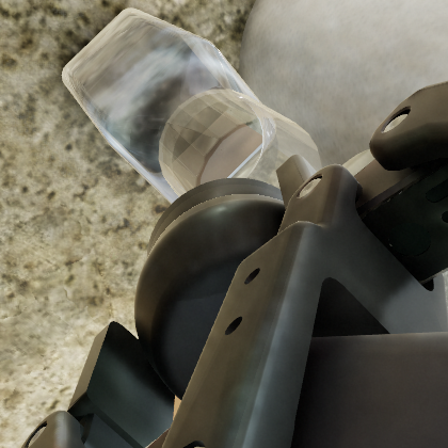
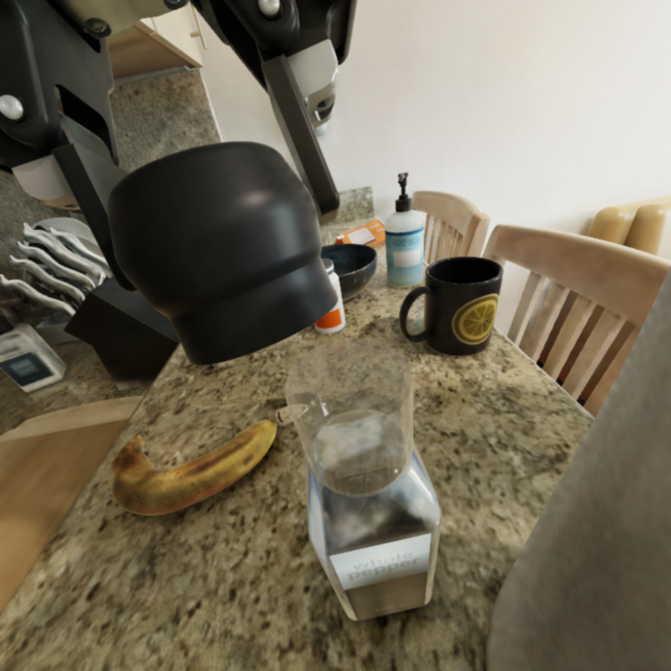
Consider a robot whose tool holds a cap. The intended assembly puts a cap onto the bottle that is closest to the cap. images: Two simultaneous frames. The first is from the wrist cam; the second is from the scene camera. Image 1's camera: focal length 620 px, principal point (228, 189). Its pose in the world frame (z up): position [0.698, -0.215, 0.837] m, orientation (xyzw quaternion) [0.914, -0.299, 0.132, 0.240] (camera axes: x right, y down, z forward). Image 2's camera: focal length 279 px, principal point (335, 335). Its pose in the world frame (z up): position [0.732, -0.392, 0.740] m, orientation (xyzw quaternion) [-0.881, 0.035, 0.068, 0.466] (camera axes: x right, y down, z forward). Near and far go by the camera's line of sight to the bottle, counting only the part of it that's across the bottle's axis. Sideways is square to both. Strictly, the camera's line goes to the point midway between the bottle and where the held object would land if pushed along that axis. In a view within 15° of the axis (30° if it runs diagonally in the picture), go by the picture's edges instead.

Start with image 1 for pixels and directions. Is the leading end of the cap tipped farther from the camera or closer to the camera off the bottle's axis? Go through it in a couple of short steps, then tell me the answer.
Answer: Leading end at (232, 259)
10 mm back along its center line: (237, 274)
If it were straight, that would be at (247, 276)
The difference has a component of 7.5 px closer to the camera
At about 3.0 px/mm, that's 7.5 / 3.0 = 2.5 mm
Its rear end leans asin(2.5 / 10) = 14° that way, so its leading end points farther from the camera
Final answer: farther
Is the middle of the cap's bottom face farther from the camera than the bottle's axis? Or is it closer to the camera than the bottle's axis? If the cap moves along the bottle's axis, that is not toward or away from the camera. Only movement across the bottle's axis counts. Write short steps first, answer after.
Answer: Image 1: leading end at (232, 259), bottle at (263, 186)
Image 2: leading end at (266, 324), bottle at (346, 373)
Let g be the gap along the axis, d the offset away from image 1's camera, and s the offset downward in image 1
s ≈ 21.6 mm
In image 1 it looks 6.4 mm out along the axis: 0.56 g + 0.82 d - 0.08 s = 6.4
In image 2 it looks 19.2 mm out along the axis: 0.74 g - 0.67 d - 0.05 s = 19.2
Solving: g = 22.5 mm, d = -5.4 mm
Final answer: closer
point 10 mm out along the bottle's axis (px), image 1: (277, 198)
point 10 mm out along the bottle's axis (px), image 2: (342, 350)
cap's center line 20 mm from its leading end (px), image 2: (237, 262)
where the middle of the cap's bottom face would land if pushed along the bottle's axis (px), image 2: (284, 377)
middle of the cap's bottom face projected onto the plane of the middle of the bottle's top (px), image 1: (204, 226)
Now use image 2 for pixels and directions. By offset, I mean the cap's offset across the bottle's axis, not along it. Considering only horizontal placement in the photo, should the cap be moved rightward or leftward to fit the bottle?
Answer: It should be moved rightward.
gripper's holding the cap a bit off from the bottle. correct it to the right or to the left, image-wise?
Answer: to the right
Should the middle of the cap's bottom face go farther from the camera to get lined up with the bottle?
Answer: no
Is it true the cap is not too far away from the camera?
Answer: No
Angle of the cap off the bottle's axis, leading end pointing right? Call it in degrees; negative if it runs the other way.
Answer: 8
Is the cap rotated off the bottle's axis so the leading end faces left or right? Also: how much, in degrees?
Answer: 8° right
